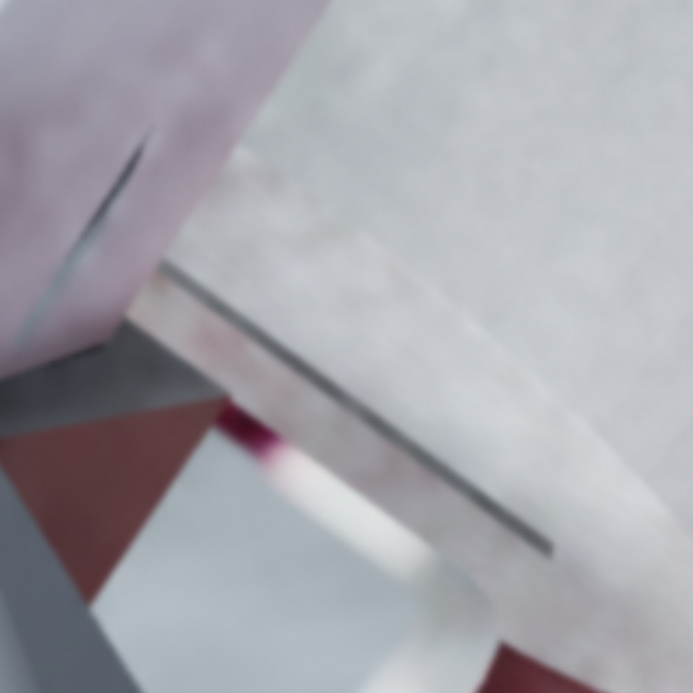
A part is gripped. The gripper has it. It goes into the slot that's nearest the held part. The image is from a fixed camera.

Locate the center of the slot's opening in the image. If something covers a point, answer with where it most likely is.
(319, 380)
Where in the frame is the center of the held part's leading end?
(303, 454)
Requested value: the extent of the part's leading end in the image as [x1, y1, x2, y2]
[101, 305, 508, 604]
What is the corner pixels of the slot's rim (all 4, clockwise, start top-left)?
(89, 202), (554, 544), (551, 560), (91, 221)
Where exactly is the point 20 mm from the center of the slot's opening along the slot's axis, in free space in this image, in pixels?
(165, 575)
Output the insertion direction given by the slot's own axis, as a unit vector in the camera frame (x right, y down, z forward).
[0.61, -0.76, 0.22]
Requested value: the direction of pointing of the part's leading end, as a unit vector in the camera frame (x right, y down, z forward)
[0.60, -0.79, 0.12]
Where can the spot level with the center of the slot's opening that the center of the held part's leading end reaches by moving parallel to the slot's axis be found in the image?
(344, 402)
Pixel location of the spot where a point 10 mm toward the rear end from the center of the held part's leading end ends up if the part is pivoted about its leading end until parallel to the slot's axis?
(226, 551)
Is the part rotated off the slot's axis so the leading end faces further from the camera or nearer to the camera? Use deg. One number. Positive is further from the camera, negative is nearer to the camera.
-6
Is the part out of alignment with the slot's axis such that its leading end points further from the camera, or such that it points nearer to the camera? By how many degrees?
Nearer, 6°
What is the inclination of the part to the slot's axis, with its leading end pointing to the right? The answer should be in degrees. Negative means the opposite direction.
-1
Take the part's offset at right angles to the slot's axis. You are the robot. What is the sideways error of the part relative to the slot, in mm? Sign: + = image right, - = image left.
+2.6 mm
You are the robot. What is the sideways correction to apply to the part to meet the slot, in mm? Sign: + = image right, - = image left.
-2.6 mm
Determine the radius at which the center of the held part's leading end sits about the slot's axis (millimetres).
2.7 mm
